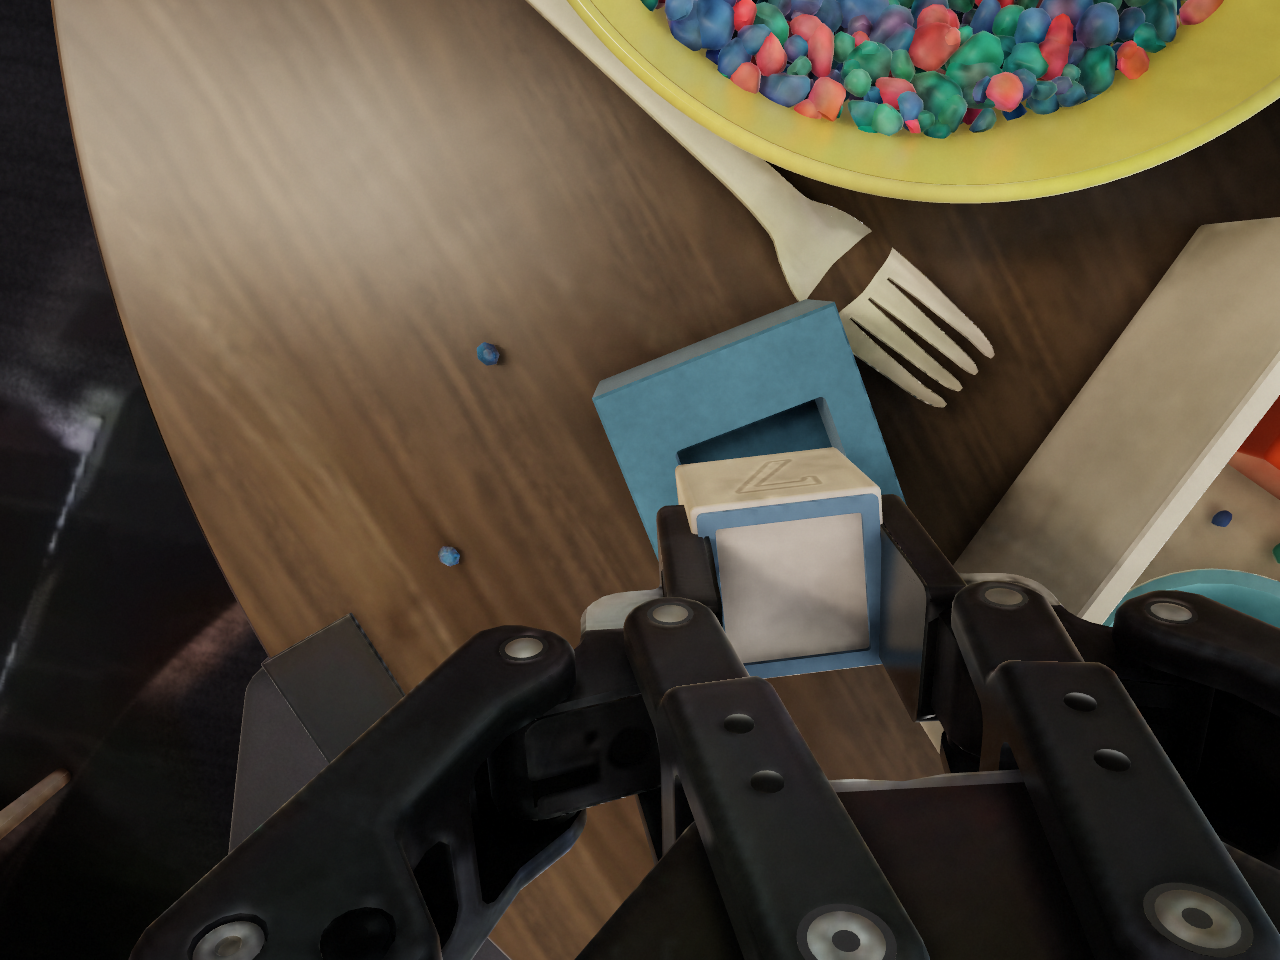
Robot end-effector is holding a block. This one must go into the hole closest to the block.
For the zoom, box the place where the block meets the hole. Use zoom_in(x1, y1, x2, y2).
zoom_in(540, 280, 970, 710)
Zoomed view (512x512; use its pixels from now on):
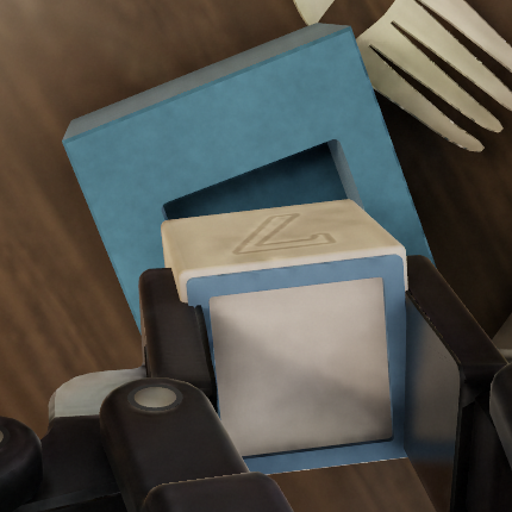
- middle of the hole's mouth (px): (281, 258)
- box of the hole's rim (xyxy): [159, 135, 401, 375]
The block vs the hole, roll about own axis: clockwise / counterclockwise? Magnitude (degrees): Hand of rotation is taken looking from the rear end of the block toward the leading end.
clockwise, 15 degrees
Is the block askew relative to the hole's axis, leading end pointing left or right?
left
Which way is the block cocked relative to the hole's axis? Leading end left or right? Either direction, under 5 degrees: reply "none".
none
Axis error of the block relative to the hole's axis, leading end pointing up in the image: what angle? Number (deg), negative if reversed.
3
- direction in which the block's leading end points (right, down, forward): [-0.06, -0.24, 0.97]
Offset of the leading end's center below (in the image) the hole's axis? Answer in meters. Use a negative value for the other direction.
0.0011
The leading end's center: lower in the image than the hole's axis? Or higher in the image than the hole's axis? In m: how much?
lower, 0.0011 m
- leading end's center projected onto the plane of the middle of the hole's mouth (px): (247, 264)
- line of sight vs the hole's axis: 14 degrees
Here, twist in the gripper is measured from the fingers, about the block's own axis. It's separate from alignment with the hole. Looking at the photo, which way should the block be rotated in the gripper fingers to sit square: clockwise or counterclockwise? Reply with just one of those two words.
clockwise
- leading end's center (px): (264, 301)
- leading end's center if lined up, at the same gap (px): (303, 295)
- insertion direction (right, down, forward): [0.00, -0.19, 0.98]
